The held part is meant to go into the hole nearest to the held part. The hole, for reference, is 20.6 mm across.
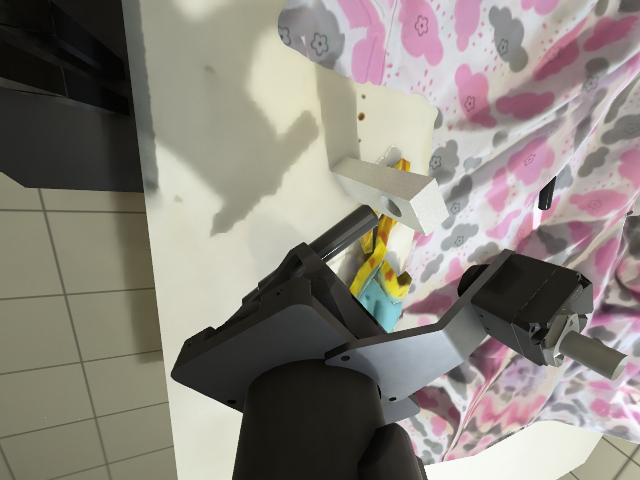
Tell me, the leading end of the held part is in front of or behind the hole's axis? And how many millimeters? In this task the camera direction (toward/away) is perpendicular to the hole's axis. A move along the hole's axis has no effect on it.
In front, 0.7 mm
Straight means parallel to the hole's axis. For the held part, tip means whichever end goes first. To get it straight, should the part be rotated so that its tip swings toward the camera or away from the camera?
Away from the camera
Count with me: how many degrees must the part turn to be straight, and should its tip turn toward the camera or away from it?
7.9 degrees, away from the camera.
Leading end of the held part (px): (373, 212)
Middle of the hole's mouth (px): (391, 206)
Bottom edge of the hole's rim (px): (400, 217)
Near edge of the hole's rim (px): (395, 203)
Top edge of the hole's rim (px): (381, 196)
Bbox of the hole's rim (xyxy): [381, 196, 401, 217]
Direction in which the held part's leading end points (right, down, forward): [0.80, -0.60, -0.11]
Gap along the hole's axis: 12.7 mm
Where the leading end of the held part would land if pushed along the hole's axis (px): (385, 200)
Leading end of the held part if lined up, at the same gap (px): (378, 218)
